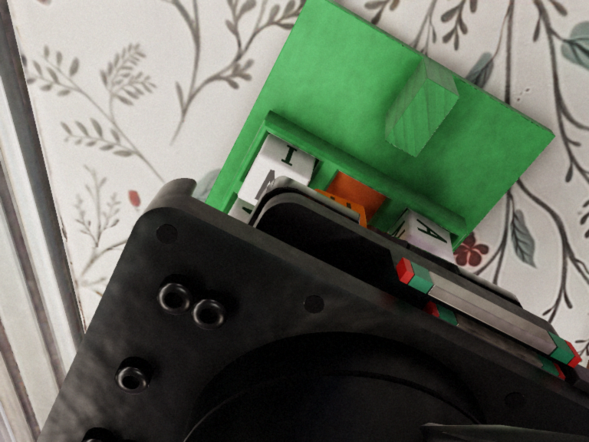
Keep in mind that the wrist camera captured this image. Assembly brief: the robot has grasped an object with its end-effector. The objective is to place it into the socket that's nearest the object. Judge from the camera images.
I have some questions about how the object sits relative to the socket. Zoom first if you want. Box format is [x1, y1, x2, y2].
[210, 100, 410, 300]
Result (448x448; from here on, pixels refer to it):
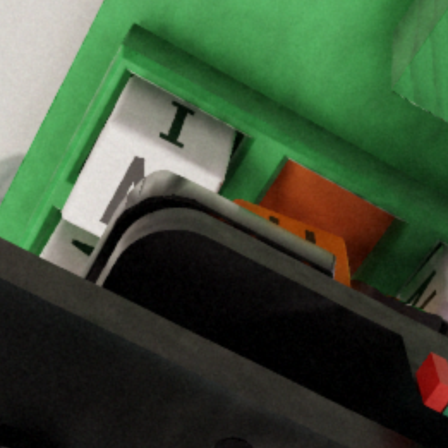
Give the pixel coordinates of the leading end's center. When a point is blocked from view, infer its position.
(267,267)
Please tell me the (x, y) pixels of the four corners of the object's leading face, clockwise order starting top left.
(234,194), (347,237), (298,336), (189,295)
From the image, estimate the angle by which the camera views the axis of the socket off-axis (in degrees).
30°
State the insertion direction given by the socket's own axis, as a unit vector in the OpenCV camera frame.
[0.15, -0.51, 0.84]
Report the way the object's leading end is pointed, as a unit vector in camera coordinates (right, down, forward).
[0.05, -0.44, 0.90]
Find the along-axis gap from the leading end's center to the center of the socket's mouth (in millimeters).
7.9 mm
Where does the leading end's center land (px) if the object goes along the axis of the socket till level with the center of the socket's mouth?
(271,243)
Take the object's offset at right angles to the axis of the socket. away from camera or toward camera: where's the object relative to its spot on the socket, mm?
away from camera, 1.3 mm
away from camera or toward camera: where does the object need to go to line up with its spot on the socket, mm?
toward camera, 1.3 mm
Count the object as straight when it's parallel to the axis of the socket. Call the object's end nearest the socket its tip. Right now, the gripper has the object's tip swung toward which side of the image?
Left
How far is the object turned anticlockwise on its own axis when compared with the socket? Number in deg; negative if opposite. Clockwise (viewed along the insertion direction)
7
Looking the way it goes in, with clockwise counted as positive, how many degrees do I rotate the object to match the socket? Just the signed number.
+7
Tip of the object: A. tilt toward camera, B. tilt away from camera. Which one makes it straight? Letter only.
A
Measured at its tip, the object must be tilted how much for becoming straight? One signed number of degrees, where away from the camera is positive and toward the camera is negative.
-6°
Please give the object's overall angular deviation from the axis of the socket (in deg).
8°
